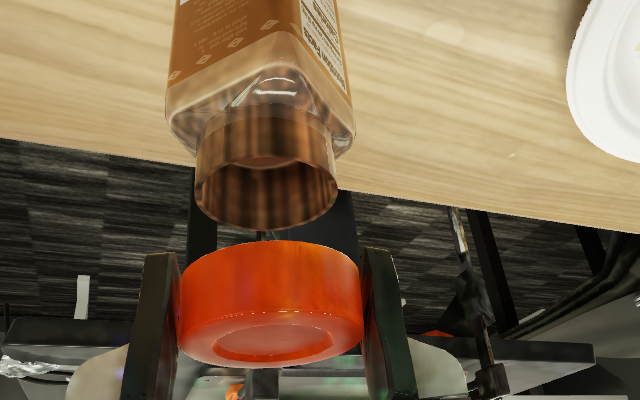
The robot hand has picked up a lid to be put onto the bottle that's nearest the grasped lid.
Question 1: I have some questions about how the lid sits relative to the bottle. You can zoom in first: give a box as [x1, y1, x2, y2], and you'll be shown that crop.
[70, 70, 400, 400]
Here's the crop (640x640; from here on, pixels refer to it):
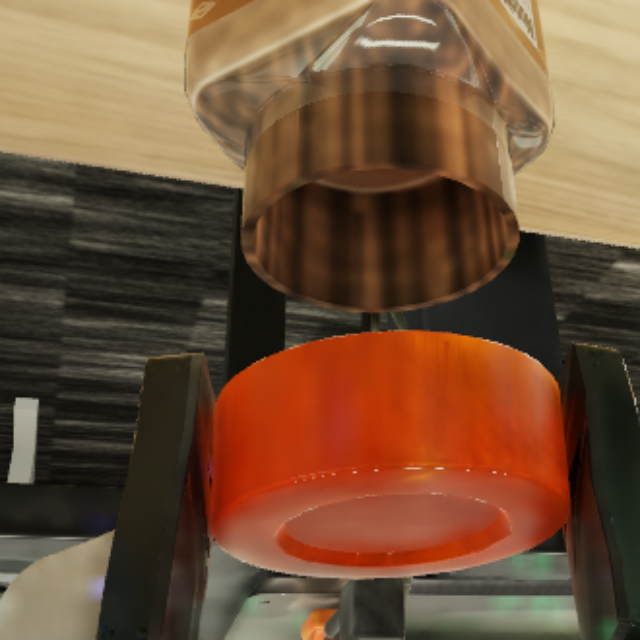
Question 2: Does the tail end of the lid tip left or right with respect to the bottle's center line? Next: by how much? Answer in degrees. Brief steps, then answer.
Leading end at (390, 410)
10 mm back along its center line: (392, 484)
If it were straight, that would be at (392, 484)
The difference has a component of 0.2 px right
At about 8.05 px/mm, that's 0.2 / 8.05 = 0.0 mm
Its tail end leans asin(0.0 / 10) = 0° that way
Answer: 0 deg
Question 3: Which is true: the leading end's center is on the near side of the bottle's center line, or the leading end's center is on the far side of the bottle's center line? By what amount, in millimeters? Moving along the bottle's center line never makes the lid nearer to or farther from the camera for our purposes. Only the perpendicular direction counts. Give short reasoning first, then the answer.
Leading end at (390, 410), bottle at (382, 245)
Gap along the axis ≈ 20.5 mm
Pushed straight on, it lands at (385, 275)
Its miss has a component of 29.7 px to the far side
Scale that way ≈ 3.82 px/mm
Offset = 29.7 / 3.82 = 7.8 mm
Answer: Far side, 7.8 mm
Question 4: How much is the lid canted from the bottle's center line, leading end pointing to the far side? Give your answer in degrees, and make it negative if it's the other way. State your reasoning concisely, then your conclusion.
If it were straight, the lid would be seen about 67° from end-on
It's seen about 66° from end-on
Its tail end leans 67 - 66 = 1° to the near side, so its leading end points to the far side
Answer: +1
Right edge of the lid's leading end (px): (558, 401)
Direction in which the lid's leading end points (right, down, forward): [-0.08, -0.84, 0.53]
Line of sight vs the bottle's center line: 57 deg
